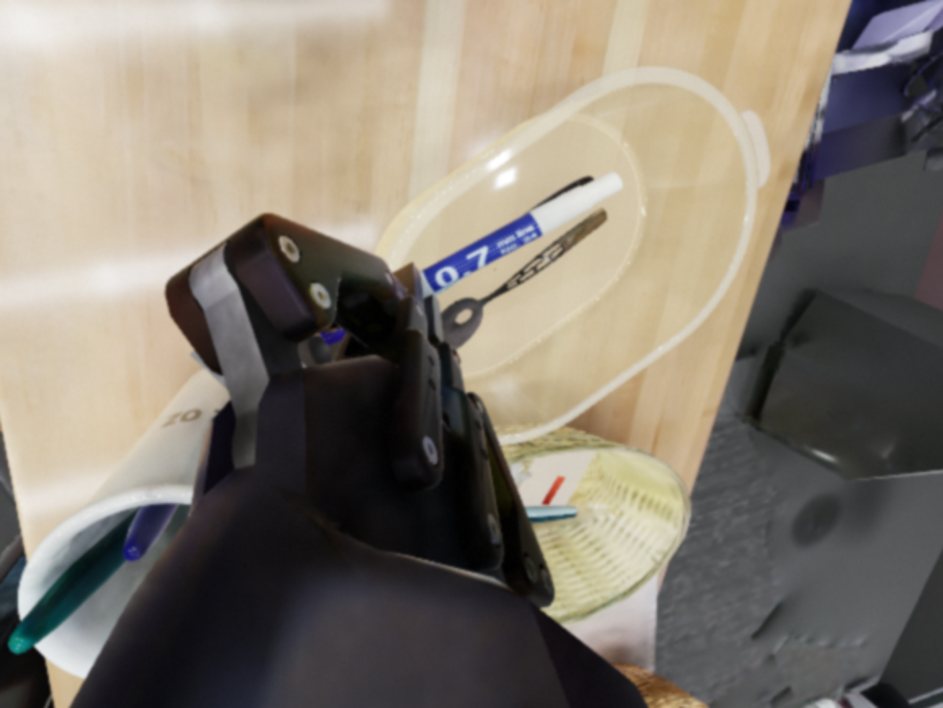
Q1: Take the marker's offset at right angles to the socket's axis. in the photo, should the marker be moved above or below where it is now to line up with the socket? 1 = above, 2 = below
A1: 2
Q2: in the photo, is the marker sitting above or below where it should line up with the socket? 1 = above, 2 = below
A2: 1
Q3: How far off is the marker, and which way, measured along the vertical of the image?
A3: 5.4 mm toward the top
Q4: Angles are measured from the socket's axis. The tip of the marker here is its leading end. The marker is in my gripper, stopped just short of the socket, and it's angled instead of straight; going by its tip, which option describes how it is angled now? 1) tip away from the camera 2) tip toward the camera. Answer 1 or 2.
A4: 2
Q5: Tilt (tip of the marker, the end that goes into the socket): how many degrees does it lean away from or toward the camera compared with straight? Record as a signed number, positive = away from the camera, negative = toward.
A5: -4°
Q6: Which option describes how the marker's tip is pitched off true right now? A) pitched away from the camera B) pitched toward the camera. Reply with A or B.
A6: B
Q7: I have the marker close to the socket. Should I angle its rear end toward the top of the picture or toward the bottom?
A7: Bottom
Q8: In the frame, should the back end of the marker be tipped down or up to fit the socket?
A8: down
